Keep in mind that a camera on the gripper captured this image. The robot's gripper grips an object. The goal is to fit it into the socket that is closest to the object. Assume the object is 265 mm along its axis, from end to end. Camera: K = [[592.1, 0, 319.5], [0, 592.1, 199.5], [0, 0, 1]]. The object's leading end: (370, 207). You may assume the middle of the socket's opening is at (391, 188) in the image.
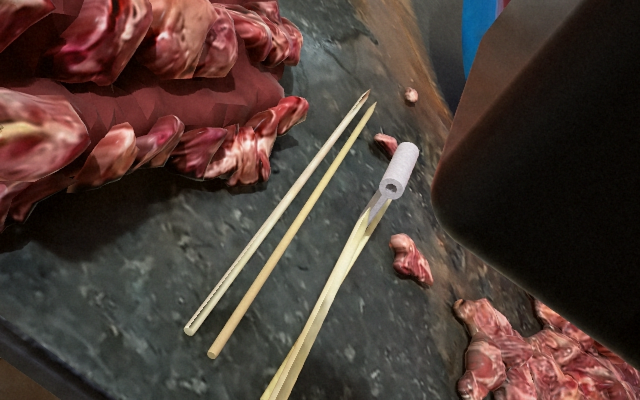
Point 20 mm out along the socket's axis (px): (380, 212)
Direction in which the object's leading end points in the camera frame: [0.30, -0.47, 0.83]
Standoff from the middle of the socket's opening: 18 mm
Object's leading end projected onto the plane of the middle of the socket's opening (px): (379, 187)
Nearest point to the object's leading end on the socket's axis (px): (381, 209)
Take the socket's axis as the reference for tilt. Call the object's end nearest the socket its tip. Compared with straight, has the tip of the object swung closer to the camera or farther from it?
farther
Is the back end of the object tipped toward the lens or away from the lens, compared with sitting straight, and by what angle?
Toward the lens, 4°
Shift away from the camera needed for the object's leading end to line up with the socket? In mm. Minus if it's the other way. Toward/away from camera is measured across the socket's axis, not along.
-2
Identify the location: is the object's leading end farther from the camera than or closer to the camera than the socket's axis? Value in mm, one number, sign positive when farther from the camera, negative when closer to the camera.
2
